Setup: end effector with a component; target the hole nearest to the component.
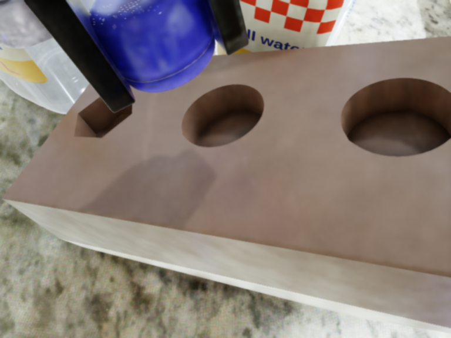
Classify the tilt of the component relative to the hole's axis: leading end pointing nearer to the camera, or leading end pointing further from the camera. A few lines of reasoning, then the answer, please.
Leading end at [171, 61]
10 mm back along its center line: [157, 32]
If it were straight, that would be at [156, 32]
The difference has a component of 0.6 px nearer to the camera
At about 1.57 px/mm, that's 0.6 / 1.57 = 0.4 mm
Its tail end leans asin(0.4 / 10) = 2° that way, so its leading end points further from the camera
So: further

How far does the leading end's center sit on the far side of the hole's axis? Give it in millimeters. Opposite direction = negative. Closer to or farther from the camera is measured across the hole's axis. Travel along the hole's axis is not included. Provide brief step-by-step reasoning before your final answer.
Leading end at [171, 61], hole at [221, 113]
Gap along the axis ≈ 29.1 mm
Pushed straight in, it lands at [205, 127]
Its miss has a component of 5.5 px nearer to the camera
Scale that way ≈ 1.75 px/mm
Offset = 5.5 / 1.75 = 3.1 mm
So: -3.1
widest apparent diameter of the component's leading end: 96 px
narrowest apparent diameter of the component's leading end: 51 px
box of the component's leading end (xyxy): [128, 32, 216, 95]
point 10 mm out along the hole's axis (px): [211, 93]
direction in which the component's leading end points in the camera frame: [0.29, 0.58, 0.76]
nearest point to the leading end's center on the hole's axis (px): [190, 46]
